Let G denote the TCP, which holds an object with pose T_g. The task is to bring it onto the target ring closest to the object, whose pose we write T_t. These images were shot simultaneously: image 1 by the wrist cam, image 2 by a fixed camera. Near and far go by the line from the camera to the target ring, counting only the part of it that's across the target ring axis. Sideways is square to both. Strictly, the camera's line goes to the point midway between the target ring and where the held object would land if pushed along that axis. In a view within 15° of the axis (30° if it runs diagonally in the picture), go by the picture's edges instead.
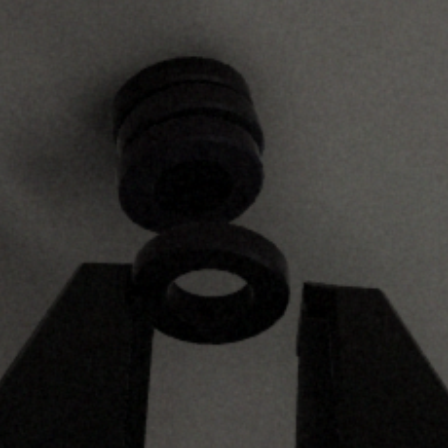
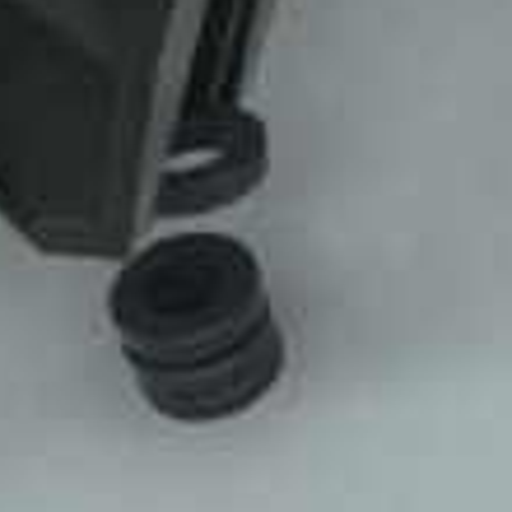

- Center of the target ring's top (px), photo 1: x=192, y=189
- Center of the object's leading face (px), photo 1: x=210, y=270
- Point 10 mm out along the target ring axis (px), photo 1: x=219, y=308
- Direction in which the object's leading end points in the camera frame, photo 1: [0.01, -0.74, 0.68]
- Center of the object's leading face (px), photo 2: x=193, y=173
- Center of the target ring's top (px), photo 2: x=182, y=284
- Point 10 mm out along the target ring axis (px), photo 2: x=138, y=173
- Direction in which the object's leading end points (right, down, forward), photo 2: [0.08, 0.81, 0.58]
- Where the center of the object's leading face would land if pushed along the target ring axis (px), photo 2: x=234, y=280
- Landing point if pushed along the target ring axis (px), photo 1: x=184, y=155

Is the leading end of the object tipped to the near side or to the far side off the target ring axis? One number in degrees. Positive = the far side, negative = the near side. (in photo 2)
-10

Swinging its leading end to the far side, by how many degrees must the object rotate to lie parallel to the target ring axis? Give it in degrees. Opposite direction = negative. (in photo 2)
10

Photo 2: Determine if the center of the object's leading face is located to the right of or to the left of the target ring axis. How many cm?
Right, 0.3 cm

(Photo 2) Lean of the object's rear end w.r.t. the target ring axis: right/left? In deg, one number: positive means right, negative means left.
5
